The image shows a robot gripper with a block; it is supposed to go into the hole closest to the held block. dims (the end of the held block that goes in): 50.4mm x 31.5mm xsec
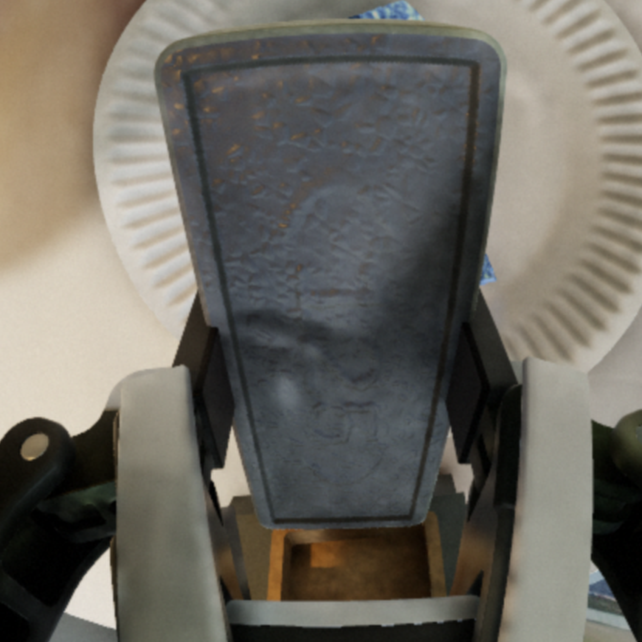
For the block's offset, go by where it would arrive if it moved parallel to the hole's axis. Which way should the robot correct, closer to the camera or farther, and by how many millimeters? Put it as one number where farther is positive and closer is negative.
-17 mm
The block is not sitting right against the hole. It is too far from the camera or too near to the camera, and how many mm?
Too far from the camera, by 17 mm.
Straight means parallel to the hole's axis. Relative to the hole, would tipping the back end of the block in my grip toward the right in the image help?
No
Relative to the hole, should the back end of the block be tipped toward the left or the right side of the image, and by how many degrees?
Toward the left side, 10 degrees
